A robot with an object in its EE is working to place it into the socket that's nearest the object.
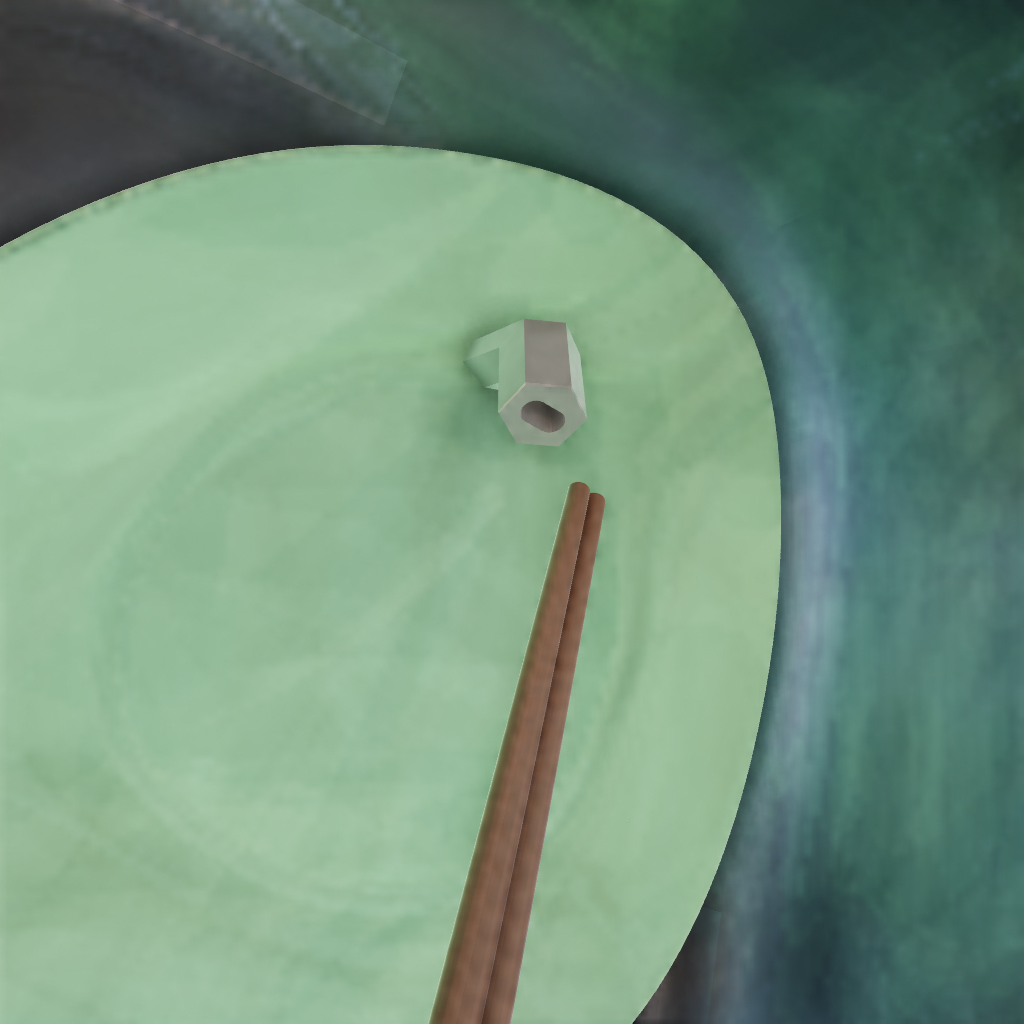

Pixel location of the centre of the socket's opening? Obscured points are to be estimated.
x=542, y=416
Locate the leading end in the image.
x=587, y=492
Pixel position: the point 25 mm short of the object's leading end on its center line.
x=561, y=608
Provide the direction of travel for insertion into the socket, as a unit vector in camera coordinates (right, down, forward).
[0.00, -0.75, 0.66]
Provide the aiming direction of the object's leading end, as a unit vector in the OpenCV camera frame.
[0.23, -0.76, 0.60]
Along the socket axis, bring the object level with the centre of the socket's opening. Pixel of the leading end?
x=579, y=405
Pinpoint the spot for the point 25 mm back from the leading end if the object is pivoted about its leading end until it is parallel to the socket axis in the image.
x=599, y=608
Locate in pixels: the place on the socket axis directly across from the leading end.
x=546, y=504
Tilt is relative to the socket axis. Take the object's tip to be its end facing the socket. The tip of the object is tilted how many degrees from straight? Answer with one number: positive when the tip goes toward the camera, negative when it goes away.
+2°
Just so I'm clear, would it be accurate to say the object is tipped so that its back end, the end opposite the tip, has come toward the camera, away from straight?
No
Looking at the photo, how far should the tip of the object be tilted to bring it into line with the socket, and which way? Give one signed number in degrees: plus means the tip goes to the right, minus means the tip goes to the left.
-14°
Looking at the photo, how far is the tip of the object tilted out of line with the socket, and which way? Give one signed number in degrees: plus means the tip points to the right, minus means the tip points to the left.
14°
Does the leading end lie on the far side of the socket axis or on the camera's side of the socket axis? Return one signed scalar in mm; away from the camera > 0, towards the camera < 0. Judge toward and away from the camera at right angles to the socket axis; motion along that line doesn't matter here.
-2.3
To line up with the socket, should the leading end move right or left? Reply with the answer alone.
left
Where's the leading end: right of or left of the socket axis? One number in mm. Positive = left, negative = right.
-7.7
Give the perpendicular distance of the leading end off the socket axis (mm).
8.0
